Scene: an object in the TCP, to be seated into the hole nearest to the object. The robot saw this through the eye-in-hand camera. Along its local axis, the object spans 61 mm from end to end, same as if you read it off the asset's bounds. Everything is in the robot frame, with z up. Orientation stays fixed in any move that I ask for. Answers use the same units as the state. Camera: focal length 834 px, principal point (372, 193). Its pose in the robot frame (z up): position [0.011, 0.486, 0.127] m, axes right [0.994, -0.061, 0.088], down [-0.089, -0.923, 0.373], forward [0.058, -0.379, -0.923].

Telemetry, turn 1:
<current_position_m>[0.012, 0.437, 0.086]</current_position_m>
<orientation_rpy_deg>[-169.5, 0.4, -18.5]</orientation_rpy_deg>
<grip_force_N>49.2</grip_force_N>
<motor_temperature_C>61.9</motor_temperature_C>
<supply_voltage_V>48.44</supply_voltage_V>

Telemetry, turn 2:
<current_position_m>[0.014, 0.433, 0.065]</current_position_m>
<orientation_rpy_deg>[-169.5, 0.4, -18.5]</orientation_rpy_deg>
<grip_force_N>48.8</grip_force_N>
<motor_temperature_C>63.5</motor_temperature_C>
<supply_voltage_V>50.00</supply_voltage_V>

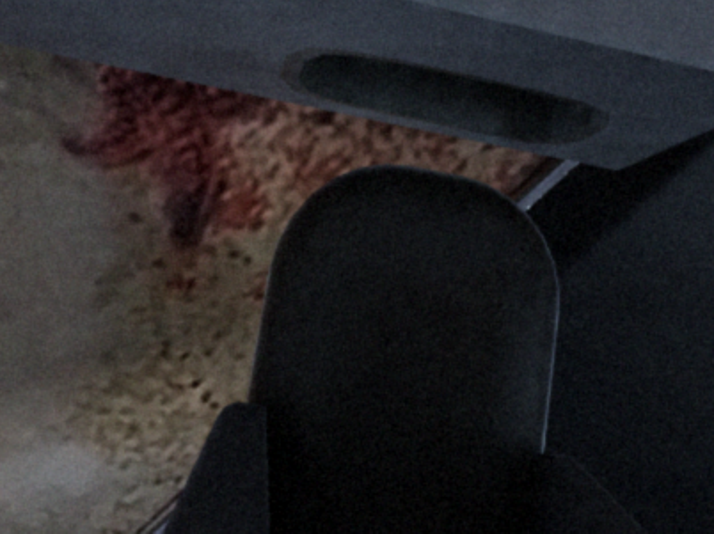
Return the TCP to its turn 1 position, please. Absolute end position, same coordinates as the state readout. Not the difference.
[0.012, 0.437, 0.086]

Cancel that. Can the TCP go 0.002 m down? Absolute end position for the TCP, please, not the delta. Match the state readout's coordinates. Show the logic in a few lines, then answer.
Now at [0.014, 0.433, 0.065]
Move by [0.000, 0.000, -0.002]
x: 0.014 + 0.000 = 0.014
y: 0.433 + 0.000 = 0.433
z: 0.065 - 0.002 = 0.063
=> [0.014, 0.433, 0.063]

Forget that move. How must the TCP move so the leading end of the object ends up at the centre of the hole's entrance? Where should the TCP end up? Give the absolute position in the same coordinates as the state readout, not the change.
[0.017, 0.439, 0.059]
